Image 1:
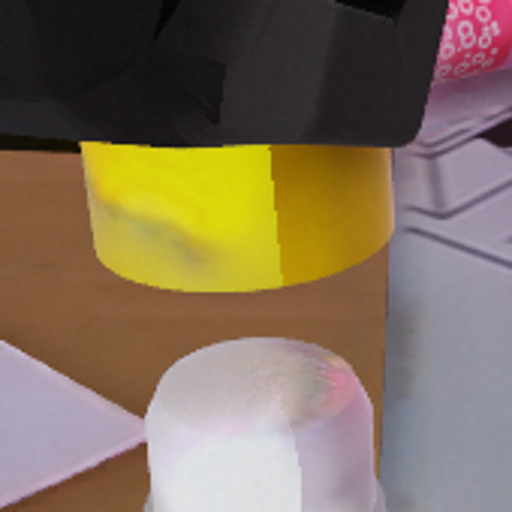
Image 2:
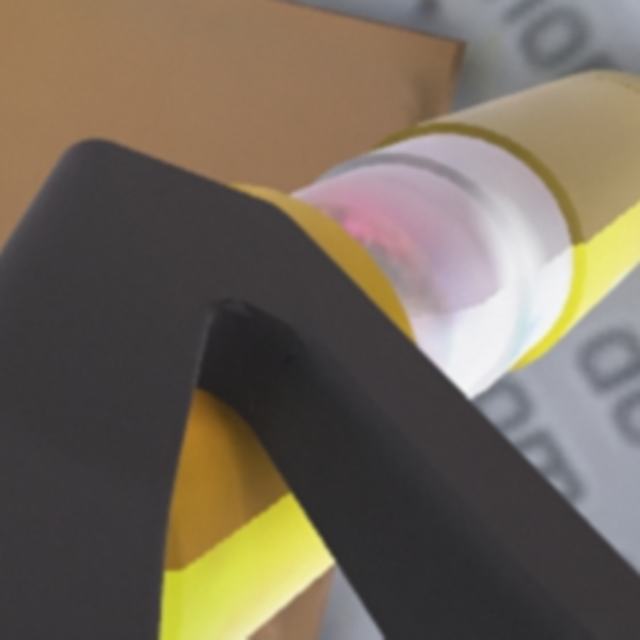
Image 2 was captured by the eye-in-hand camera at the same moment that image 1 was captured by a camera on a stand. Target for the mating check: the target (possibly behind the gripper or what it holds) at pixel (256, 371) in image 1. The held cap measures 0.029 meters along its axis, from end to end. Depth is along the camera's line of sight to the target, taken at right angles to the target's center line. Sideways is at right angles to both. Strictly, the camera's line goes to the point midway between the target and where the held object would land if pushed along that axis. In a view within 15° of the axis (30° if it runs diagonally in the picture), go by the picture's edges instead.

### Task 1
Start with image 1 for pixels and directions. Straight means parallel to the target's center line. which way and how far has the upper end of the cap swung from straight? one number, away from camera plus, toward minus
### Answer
+4°

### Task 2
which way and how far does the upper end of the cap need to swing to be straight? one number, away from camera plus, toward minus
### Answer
-4°

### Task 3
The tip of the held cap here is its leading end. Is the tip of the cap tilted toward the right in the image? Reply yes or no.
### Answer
yes

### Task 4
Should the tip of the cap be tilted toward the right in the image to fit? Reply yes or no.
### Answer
no
